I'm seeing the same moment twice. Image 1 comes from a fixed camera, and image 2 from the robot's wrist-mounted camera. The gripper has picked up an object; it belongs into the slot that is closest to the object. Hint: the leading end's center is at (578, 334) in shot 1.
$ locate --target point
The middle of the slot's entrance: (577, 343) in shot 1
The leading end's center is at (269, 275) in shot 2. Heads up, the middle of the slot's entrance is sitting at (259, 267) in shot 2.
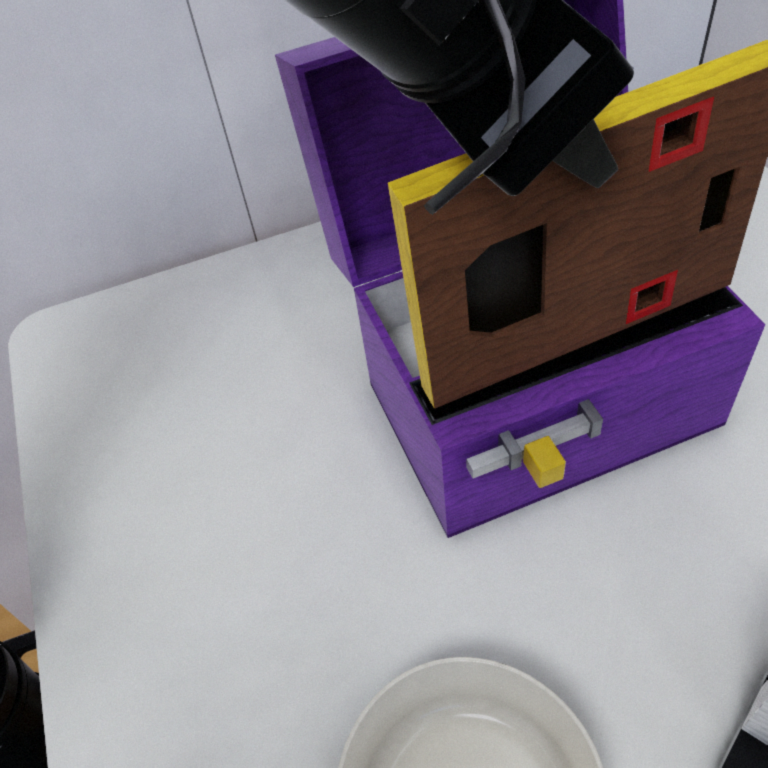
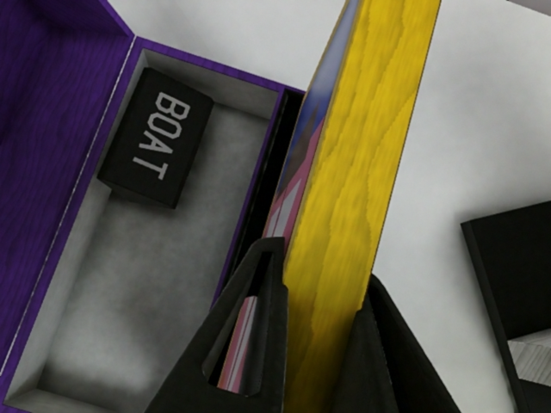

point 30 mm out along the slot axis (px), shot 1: (583, 303)
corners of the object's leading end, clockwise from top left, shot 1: (421, 386), (712, 265), (731, 284), (434, 409)
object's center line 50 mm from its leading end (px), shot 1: (584, 265)
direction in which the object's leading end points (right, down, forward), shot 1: [0.14, 0.60, 0.79]
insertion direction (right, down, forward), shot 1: [0.10, 0.62, 0.78]
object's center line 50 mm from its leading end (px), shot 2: (281, 274)
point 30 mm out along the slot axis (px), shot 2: (265, 262)
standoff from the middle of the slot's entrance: 12.5 mm
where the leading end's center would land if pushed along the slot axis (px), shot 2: (266, 276)
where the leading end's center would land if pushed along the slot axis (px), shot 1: (576, 350)
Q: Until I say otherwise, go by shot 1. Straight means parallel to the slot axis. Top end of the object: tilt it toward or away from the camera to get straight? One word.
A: away
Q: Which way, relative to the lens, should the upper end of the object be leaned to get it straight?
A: Away from the lens
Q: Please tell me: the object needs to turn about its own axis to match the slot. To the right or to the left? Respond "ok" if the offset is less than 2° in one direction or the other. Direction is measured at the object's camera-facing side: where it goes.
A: ok
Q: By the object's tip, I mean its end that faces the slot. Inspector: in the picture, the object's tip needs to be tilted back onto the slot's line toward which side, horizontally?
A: Left
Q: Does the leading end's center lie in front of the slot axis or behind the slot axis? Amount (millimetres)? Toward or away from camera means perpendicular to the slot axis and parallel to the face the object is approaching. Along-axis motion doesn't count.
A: in front, 5.4 mm
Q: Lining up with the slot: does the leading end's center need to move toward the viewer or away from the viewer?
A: away
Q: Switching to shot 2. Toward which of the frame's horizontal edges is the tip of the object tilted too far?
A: Toward the top edge
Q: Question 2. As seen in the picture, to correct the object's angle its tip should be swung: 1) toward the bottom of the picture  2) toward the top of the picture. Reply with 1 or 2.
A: 1
